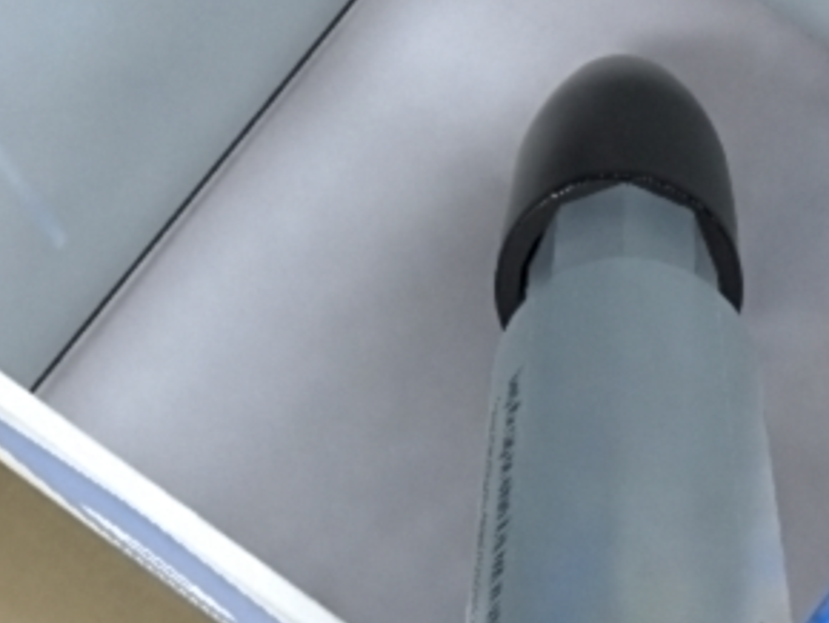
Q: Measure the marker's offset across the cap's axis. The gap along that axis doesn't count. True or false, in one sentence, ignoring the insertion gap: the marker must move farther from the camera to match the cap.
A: True, it must move farther from the camera.
